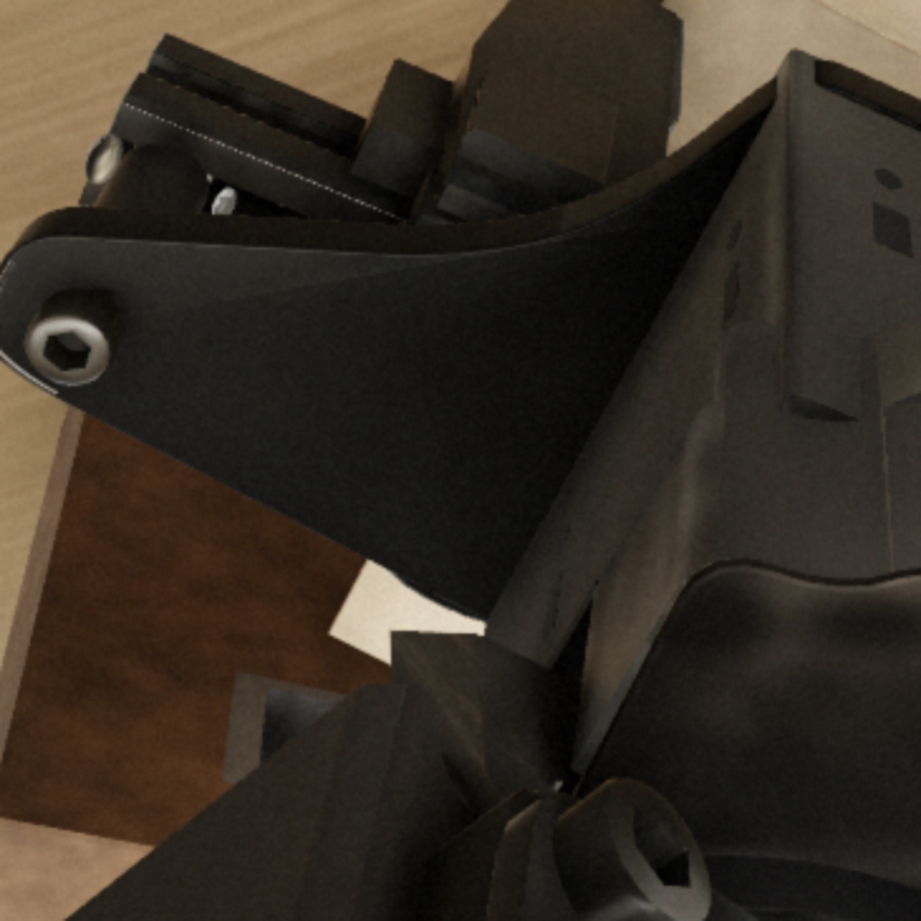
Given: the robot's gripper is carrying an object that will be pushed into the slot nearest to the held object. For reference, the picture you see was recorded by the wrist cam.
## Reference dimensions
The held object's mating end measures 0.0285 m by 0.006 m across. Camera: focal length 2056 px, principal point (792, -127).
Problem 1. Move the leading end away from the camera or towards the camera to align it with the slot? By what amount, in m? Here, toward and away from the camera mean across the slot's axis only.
away, 0.0029 m
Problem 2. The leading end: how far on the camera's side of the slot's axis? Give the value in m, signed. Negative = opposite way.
0.0029
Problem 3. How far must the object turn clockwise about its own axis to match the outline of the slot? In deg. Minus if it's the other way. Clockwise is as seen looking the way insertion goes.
-17.6
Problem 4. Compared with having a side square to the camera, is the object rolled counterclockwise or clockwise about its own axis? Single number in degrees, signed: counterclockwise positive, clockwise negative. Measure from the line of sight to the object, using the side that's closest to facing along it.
5.5
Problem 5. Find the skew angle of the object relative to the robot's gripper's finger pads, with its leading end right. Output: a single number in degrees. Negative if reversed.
-0.1
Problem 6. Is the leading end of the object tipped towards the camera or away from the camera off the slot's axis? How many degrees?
towards, 3.3 deg
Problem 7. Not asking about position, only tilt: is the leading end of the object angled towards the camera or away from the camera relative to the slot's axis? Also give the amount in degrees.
towards, 3.3 deg
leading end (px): (455, 687)
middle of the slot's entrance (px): (415, 763)
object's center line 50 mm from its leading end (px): (662, 320)
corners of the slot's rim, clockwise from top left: (267, 687), (558, 749), (561, 839), (257, 777)
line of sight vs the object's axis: 47.7 deg
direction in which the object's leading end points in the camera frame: [-0.45, 0.83, 0.33]
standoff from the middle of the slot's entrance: 0.0151 m
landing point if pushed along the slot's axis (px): (401, 781)
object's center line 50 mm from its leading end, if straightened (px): (657, 337)
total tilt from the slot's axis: 3.3 deg
